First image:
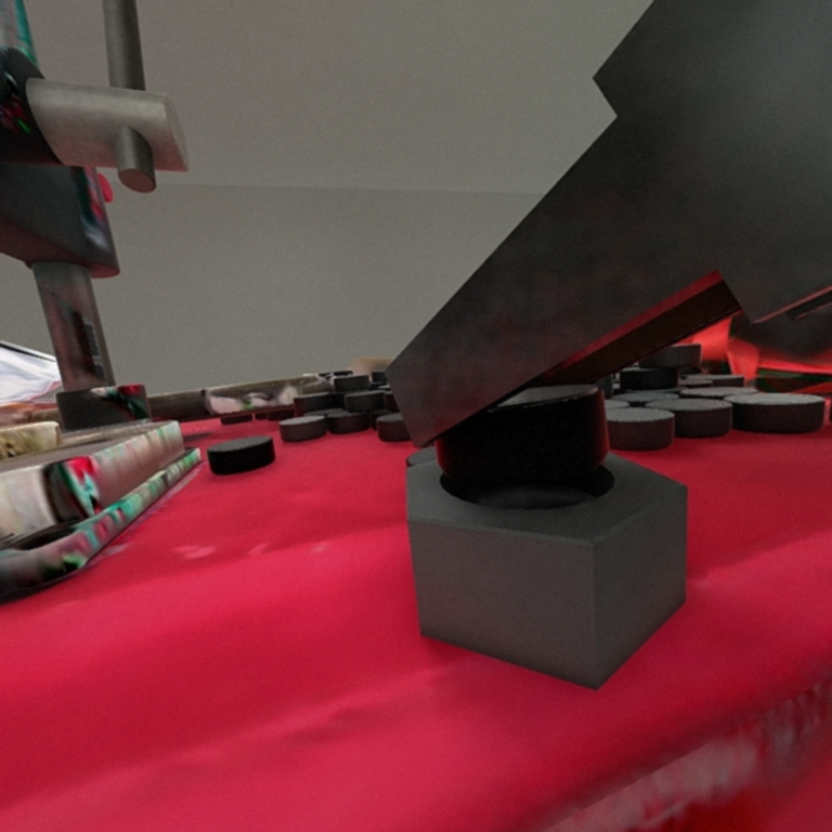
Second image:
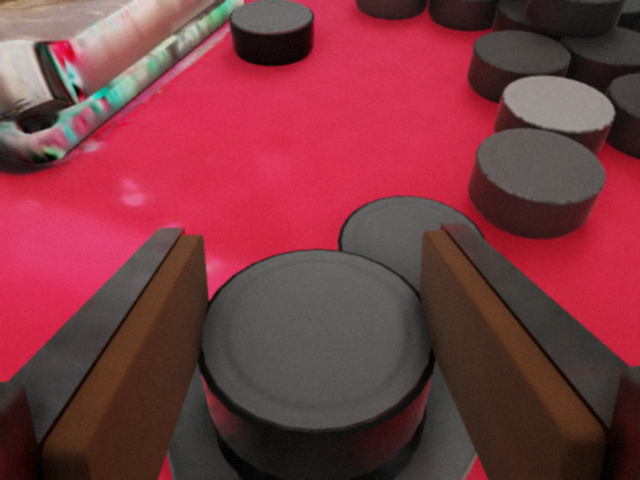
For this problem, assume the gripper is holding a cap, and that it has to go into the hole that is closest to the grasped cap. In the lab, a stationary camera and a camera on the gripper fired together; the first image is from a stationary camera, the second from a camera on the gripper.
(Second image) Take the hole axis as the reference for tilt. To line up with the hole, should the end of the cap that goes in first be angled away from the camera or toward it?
away
